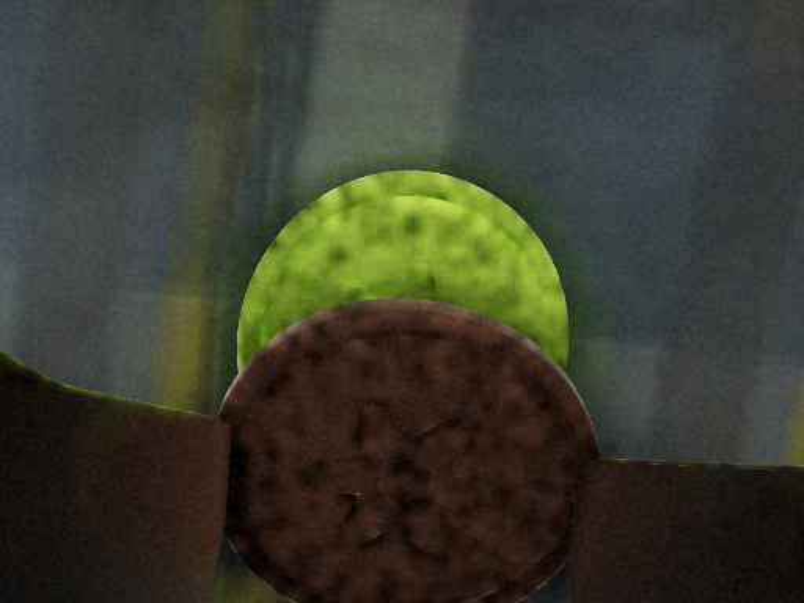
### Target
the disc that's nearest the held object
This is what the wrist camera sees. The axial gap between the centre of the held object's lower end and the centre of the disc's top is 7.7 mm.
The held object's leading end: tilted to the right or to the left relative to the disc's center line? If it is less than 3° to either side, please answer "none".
none

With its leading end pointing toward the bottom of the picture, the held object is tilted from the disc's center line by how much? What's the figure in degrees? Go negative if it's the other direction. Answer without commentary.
-11

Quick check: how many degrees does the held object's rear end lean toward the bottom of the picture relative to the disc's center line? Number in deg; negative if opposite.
11

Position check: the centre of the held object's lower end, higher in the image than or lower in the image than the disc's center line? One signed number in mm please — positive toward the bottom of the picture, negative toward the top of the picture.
12.5

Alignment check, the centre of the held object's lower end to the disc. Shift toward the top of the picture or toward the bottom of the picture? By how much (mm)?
Up, 12.5 mm

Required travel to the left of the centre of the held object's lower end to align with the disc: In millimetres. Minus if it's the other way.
0.5
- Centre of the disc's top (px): (400, 349)
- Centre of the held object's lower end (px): (404, 459)
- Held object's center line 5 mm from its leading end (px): (405, 479)
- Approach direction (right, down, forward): [-0.01, -0.16, 0.99]
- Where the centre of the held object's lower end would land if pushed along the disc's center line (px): (404, 440)
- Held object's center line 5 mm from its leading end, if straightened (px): (404, 472)
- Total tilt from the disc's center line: 11°
